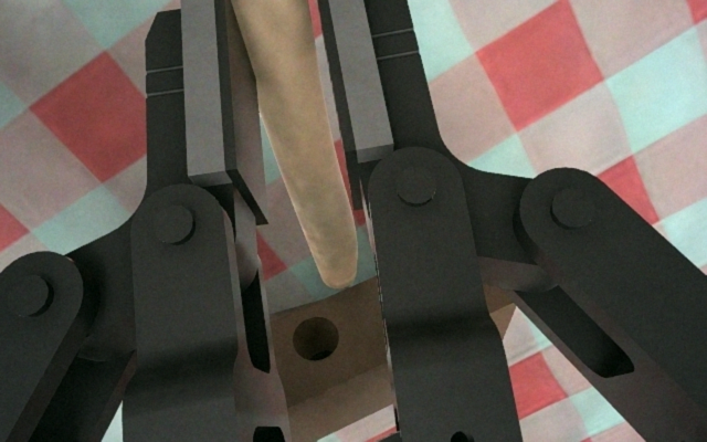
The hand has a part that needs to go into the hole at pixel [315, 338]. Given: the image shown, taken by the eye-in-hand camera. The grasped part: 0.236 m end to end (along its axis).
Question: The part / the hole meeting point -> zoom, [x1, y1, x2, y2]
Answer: [200, 140, 480, 420]
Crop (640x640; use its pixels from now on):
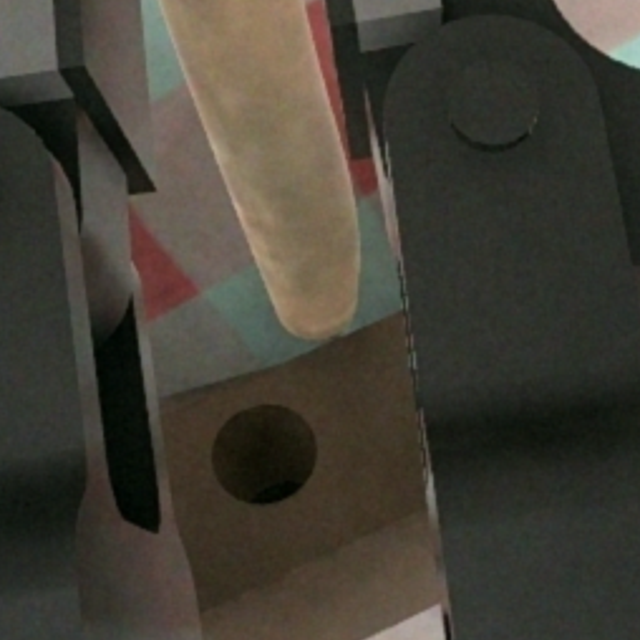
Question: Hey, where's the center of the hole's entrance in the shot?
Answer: [264, 453]
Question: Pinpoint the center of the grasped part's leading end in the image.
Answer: [316, 302]
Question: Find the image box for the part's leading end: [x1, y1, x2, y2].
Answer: [275, 264, 357, 341]
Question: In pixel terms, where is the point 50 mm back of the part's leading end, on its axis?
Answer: [281, 136]
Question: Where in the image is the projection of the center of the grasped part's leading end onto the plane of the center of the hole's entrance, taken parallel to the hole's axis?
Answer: [322, 334]
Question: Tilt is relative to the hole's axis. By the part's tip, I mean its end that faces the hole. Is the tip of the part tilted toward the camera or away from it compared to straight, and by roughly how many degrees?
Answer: Away from the camera, 4°
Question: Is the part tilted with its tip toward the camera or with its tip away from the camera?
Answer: It's tilted 4° with its tip away from the camera.
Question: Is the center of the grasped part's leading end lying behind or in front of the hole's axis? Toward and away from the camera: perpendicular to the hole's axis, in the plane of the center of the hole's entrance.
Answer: Behind
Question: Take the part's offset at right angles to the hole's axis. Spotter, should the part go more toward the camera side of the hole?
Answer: Yes
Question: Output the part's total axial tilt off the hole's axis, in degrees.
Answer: 4°
